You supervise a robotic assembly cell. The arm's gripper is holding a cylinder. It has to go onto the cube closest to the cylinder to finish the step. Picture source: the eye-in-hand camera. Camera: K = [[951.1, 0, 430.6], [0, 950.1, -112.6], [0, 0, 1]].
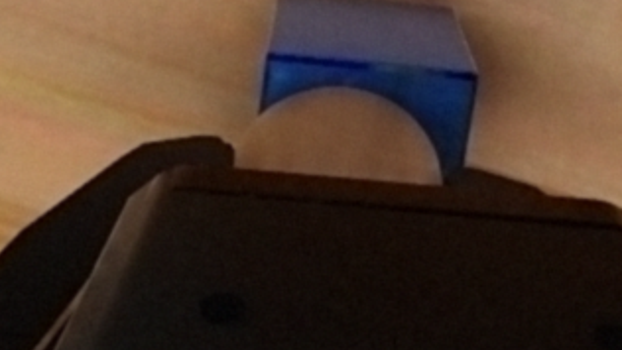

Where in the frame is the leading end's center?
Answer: (334, 185)
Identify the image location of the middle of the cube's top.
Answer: (359, 167)
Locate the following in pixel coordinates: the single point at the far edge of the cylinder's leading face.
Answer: (335, 282)
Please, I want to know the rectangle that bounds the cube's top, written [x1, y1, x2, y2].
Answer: [239, 51, 481, 275]
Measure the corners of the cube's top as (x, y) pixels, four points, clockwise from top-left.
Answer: (263, 51), (481, 73), (448, 275), (239, 259)
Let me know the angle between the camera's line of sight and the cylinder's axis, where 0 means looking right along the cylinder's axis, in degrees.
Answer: 28
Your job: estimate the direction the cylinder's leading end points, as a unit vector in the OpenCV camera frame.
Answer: [-0.08, -0.18, 0.98]
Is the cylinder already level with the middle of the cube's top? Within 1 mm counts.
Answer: yes
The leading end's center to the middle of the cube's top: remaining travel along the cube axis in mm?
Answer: 0.5 mm
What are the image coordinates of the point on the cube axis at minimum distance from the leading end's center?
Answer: (359, 168)
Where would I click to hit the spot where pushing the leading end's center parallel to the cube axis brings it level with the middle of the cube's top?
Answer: (334, 183)
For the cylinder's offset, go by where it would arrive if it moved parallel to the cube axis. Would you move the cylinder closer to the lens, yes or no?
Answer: Yes
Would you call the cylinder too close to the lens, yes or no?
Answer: No
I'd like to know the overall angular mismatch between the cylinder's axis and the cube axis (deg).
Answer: 1
